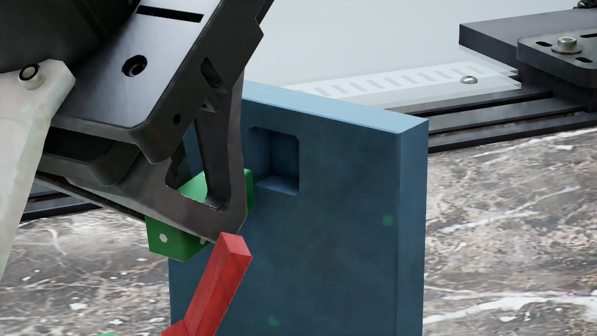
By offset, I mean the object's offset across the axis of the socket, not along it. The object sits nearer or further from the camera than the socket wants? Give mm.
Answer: Further, 11 mm.
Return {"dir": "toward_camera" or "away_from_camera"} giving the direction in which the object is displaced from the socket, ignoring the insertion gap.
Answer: {"dir": "away_from_camera"}
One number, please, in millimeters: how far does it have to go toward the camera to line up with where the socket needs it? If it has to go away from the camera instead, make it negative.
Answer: +11 mm
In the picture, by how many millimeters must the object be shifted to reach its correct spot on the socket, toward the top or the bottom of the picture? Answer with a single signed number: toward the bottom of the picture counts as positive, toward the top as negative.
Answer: -2 mm
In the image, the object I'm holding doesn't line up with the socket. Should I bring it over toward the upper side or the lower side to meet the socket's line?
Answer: upper
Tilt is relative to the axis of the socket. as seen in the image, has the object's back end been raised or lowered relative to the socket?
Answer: it's been lowered.
